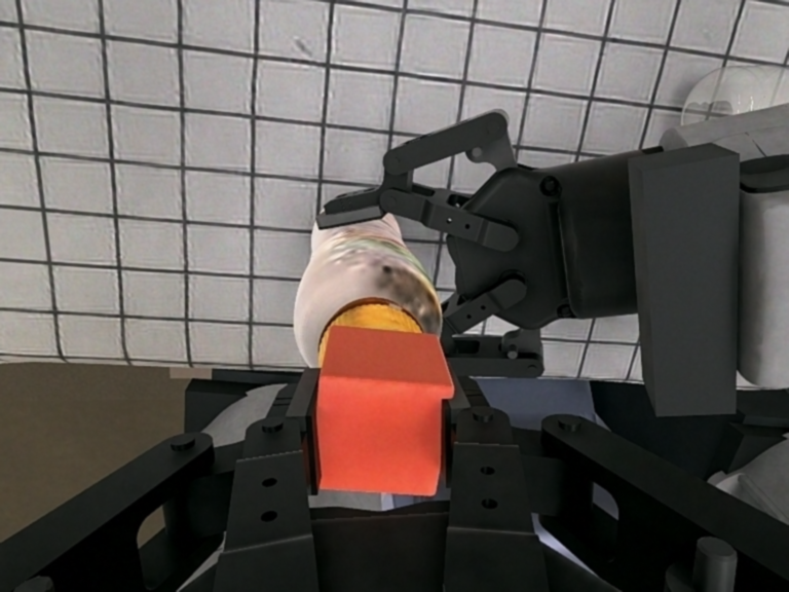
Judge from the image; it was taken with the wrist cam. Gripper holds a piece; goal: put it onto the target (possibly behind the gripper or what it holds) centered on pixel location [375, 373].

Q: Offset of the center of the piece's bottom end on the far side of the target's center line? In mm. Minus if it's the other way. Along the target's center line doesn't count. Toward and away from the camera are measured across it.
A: 0.2
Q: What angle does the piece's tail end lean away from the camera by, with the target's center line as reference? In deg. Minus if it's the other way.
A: -1
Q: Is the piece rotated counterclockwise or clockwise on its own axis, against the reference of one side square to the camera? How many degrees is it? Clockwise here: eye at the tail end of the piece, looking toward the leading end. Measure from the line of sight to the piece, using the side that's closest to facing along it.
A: clockwise, 8°
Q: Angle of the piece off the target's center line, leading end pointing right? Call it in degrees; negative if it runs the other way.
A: 3
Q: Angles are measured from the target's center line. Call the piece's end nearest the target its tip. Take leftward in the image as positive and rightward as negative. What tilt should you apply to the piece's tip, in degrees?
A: 3°
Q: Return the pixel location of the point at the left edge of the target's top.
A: [320, 381]
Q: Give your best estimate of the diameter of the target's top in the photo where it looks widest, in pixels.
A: 111 px
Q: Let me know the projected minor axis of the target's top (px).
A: 97 px
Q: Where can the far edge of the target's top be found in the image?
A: [382, 420]
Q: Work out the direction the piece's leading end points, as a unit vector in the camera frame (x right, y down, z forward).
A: [-0.05, -0.33, 0.94]
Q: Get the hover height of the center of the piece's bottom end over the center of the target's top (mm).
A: 2.3 mm
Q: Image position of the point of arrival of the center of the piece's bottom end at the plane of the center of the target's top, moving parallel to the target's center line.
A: [378, 373]
